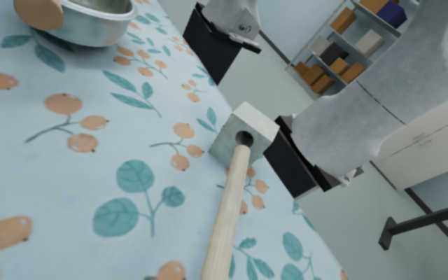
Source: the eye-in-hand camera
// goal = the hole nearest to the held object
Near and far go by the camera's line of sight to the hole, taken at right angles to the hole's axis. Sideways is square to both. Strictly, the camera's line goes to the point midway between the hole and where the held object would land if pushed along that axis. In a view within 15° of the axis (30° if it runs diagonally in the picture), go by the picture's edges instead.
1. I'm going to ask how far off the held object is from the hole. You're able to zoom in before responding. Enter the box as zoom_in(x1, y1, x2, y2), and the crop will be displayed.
zoom_in(180, 120, 280, 220)
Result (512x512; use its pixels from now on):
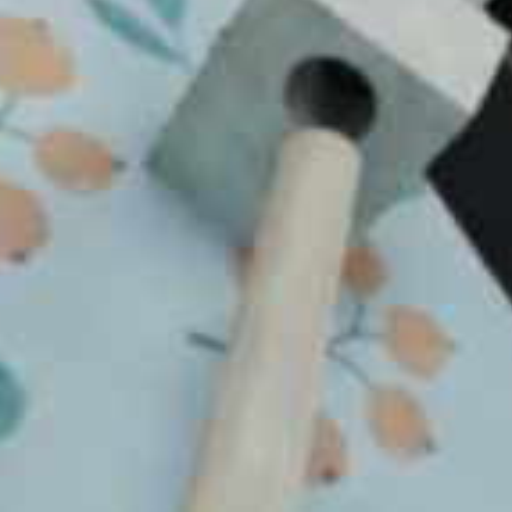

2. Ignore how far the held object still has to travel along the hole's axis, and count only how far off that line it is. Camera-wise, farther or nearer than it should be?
Farther

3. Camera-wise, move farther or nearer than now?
Nearer

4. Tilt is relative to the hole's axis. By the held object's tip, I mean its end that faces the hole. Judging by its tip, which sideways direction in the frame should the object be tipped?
Right

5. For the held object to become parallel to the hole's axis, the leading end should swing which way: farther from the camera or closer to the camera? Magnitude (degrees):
1 deg farther
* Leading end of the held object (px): (320, 157)
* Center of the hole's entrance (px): (328, 101)
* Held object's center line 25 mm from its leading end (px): (302, 239)
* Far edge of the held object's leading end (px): (302, 181)
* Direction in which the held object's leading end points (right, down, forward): [0.22, -0.59, 0.78]
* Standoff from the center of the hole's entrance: 13.8 mm
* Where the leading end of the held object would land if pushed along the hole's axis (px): (341, 127)
